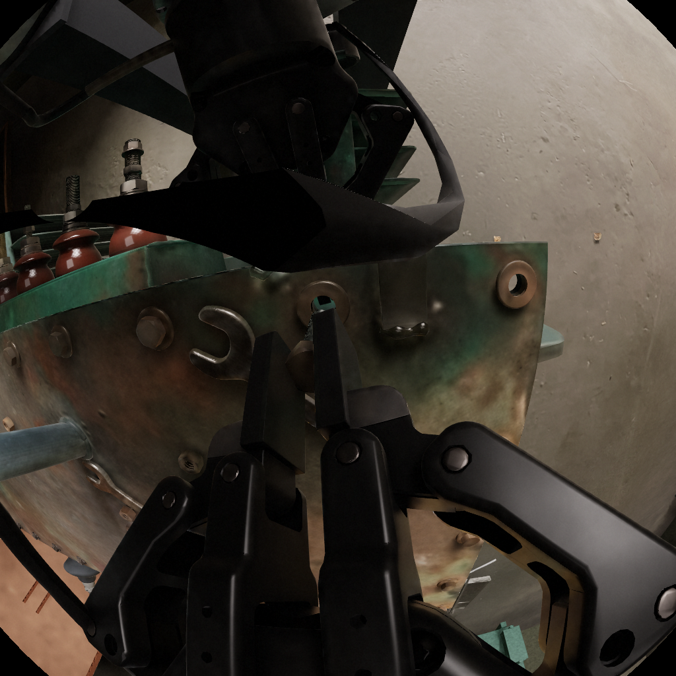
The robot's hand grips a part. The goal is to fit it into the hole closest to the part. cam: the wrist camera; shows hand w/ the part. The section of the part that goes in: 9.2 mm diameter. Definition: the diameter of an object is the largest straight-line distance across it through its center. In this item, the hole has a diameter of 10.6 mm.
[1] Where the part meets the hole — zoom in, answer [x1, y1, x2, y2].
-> [270, 270, 370, 370]
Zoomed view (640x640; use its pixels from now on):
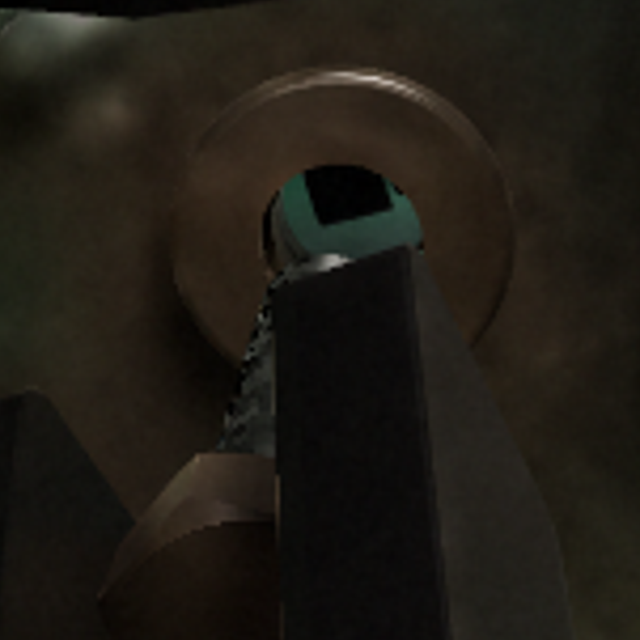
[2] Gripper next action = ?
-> Shift the part 4 mm toward the viewer. Then push it straight in.
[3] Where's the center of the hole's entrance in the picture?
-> (340, 243)
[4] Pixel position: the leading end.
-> (327, 314)
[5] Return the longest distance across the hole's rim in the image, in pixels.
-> 164
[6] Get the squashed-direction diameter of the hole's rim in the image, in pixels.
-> 156
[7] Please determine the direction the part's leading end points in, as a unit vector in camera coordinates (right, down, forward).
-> [0.02, -0.39, 0.92]
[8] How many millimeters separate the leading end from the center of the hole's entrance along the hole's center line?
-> 3 mm
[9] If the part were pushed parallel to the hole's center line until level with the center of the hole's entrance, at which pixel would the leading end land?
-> (331, 299)
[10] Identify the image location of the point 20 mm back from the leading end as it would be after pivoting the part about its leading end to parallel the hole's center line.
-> (301, 421)
